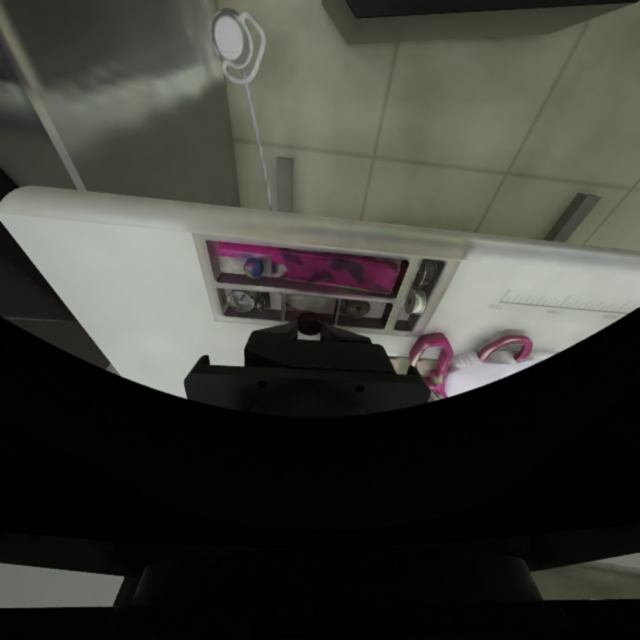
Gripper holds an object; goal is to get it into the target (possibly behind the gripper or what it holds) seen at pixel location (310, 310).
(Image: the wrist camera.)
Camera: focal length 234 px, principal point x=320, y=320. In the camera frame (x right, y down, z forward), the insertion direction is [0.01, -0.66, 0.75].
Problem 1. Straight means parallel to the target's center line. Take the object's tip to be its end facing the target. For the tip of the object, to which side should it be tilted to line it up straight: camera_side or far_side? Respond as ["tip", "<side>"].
["tip", "far_side"]
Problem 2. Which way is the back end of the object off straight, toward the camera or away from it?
Away from the camera, by 5.9°.
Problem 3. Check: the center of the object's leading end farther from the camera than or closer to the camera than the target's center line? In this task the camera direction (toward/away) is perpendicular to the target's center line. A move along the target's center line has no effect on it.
farther
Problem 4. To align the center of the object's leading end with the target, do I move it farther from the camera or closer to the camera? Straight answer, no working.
closer
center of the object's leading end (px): x=310, y=320
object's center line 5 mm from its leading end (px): x=309, y=324
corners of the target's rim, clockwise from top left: x=283, y=293, x=339, y=298, x=334, y=325, x=283, y=321
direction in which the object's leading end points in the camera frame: [0.01, -0.73, 0.68]
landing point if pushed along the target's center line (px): x=310, y=317
